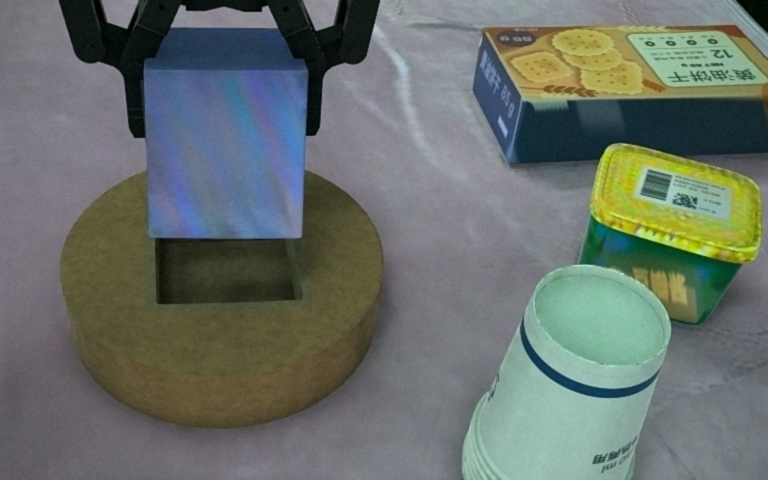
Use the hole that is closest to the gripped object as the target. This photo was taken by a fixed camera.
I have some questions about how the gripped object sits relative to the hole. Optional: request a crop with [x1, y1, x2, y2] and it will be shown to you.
[0, 0, 450, 450]
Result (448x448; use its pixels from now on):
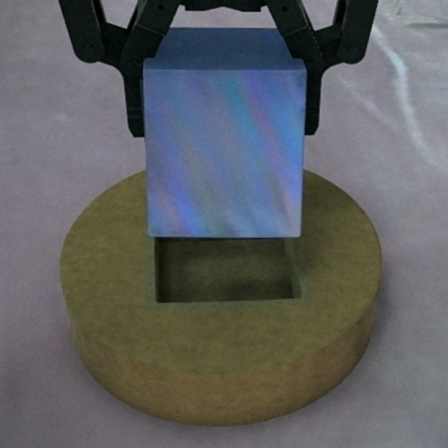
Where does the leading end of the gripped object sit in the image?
(225, 204)
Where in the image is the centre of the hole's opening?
(225, 249)
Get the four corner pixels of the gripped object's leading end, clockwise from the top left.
(158, 173), (293, 173), (301, 238), (143, 239)
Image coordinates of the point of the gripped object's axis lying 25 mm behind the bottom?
(223, 155)
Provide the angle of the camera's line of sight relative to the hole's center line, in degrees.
46.8
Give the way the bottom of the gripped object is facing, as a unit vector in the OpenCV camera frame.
[-0.06, 0.88, 0.47]
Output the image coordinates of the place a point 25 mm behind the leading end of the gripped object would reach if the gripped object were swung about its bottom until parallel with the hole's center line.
(223, 162)
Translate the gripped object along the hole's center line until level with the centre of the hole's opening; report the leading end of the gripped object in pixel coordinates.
(226, 254)
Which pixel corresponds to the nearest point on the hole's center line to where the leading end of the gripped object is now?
(223, 198)
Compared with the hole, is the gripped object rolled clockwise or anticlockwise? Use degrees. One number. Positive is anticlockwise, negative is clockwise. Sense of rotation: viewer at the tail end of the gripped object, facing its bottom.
-2.8
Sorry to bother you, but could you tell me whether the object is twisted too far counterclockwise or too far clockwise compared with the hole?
Clockwise
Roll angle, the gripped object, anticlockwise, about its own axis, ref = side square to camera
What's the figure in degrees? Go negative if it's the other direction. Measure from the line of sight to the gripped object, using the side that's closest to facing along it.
-1.8
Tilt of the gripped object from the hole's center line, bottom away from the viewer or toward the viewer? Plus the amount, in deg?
14.5° toward
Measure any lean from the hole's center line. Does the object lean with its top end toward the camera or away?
away
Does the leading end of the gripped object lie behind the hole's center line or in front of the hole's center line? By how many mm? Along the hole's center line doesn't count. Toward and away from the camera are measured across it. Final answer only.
4.0 mm in front
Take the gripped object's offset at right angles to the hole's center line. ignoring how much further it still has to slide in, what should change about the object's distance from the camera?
make it farther
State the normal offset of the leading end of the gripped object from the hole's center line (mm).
4.0
